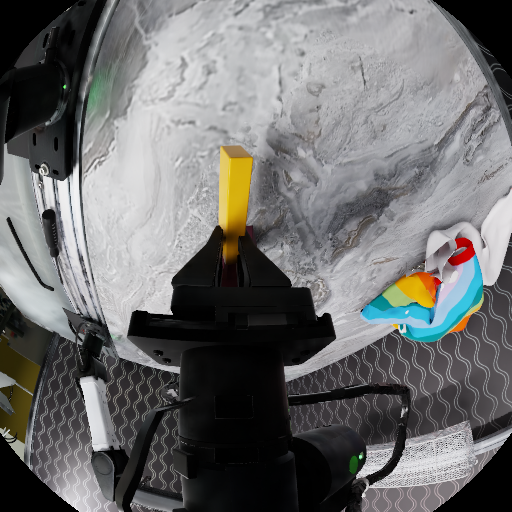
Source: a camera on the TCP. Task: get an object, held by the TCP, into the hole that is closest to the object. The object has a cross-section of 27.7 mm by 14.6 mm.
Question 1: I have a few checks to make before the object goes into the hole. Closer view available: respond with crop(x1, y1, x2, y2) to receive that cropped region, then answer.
crop(120, 80, 330, 290)
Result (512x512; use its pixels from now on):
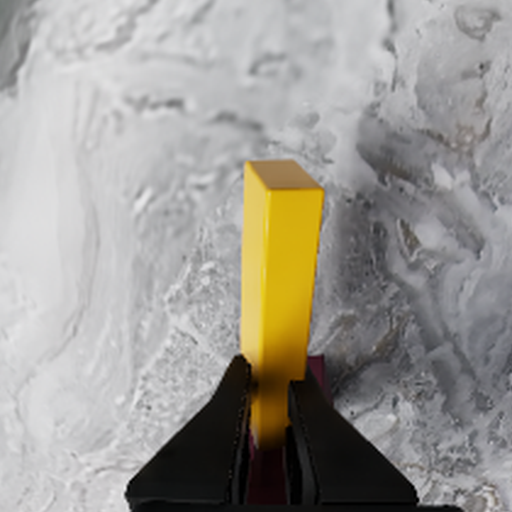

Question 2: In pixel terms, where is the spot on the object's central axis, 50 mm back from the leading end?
[274, 298]

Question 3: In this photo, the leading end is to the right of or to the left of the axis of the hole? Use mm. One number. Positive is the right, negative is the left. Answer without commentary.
0.5

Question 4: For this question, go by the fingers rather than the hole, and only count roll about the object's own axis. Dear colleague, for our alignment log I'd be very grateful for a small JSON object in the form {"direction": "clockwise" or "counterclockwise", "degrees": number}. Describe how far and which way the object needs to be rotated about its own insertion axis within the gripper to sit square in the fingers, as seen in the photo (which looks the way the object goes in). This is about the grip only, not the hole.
{"direction": "clockwise", "degrees": 15}

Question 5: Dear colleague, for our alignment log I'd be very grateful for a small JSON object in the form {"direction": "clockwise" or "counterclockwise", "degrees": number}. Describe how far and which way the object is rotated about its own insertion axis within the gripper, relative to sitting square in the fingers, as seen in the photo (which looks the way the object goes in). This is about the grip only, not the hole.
{"direction": "counterclockwise", "degrees": 15}

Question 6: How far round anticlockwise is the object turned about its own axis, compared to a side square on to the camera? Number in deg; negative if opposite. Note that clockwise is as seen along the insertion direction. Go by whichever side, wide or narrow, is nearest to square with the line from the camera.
16

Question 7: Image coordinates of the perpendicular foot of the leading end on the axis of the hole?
[267, 423]

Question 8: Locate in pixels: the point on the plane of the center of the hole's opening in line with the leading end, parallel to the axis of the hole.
[278, 450]

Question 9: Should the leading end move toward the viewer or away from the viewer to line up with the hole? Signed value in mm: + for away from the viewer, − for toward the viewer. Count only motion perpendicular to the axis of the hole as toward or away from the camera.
-0.5

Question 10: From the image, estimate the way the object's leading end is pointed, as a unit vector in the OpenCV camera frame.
[-0.11, 0.71, 0.70]

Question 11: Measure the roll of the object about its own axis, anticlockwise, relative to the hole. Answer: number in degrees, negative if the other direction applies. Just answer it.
18

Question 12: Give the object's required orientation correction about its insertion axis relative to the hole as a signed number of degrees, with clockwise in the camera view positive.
18°

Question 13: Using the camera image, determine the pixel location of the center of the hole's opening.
[277, 452]

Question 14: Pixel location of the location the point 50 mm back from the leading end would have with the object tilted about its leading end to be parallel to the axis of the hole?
[229, 301]

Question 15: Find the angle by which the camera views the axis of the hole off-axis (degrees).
45 deg

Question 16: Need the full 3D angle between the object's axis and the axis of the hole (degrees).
15 deg
